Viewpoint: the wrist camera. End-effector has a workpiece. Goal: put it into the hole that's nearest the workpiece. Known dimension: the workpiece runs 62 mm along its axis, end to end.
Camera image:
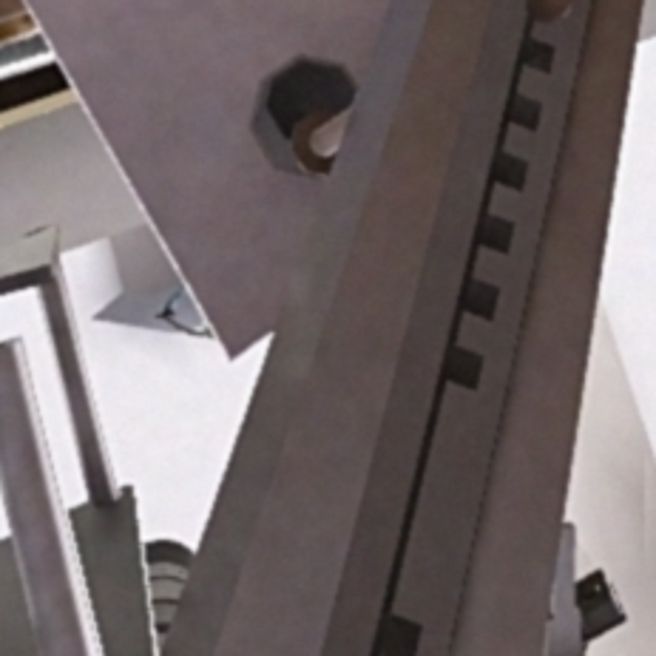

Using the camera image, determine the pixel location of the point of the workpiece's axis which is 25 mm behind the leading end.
(397, 95)
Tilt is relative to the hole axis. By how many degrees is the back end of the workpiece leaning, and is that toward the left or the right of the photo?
16°, toward the right.
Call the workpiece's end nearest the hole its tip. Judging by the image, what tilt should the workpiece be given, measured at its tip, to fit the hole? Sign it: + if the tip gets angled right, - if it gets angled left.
16°
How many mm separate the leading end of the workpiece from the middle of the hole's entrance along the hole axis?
Can't tell exactly when looking along the axis: probably 0 to 11 mm. A side view would settle it.
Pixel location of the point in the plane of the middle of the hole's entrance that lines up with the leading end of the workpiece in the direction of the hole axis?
(319, 140)
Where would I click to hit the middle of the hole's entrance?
(309, 115)
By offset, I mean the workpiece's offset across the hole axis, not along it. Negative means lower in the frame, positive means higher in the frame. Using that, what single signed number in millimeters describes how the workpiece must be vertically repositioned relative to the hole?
+2.5 mm
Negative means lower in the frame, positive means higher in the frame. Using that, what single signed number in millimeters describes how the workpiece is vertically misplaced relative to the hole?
-2.5 mm
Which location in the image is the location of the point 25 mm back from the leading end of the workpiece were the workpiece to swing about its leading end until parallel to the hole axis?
(319, 172)
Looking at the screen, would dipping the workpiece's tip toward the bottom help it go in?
No
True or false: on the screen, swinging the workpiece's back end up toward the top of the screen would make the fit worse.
True
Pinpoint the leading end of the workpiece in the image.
(319, 143)
